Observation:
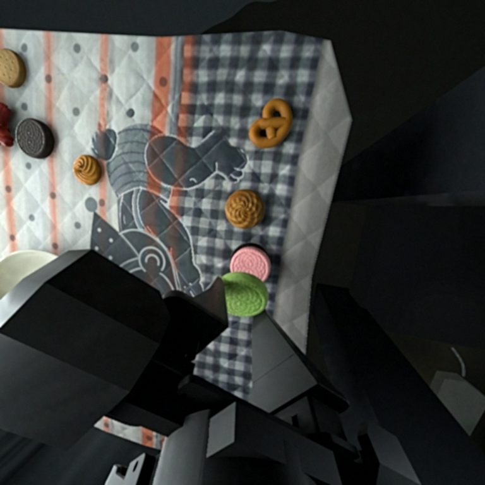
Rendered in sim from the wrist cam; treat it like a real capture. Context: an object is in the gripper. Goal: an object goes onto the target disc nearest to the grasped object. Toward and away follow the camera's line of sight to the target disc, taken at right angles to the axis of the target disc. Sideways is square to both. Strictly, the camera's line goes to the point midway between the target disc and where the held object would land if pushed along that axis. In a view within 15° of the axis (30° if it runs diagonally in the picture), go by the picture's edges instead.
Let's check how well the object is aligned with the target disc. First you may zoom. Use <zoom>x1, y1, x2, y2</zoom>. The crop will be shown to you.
<zoom>190, 230, 310, 350</zoom>
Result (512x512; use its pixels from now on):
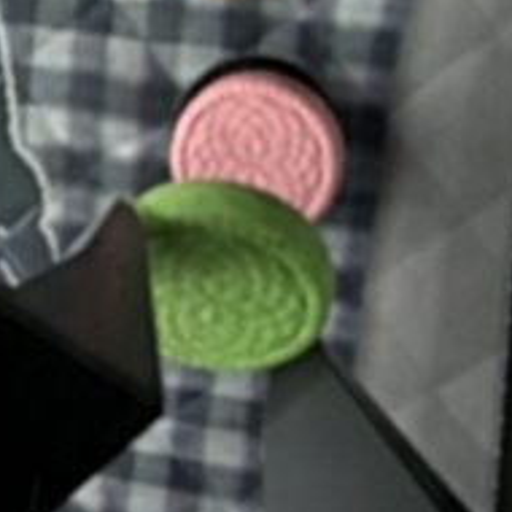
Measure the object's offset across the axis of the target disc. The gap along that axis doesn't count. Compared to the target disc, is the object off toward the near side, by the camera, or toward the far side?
Toward the far side, 6 mm.
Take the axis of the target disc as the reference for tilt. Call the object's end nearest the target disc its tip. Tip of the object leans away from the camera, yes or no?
No
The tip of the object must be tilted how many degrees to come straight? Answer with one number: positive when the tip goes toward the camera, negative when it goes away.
-22°
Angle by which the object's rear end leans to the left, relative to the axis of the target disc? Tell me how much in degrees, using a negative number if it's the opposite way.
-11
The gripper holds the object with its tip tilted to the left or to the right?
The tip is tilted to the left.
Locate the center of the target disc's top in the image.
(254, 164)
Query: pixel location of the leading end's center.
(222, 259)
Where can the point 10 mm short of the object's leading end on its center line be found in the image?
(213, 300)
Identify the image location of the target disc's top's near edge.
(291, 91)
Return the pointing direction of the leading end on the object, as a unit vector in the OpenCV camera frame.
[0.15, -0.56, 0.81]
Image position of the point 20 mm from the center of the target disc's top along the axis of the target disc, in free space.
(239, 191)
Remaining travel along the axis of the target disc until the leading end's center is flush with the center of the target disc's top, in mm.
40 mm
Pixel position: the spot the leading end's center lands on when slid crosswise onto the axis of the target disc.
(221, 225)
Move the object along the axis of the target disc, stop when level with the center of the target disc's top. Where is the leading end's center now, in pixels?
(254, 191)
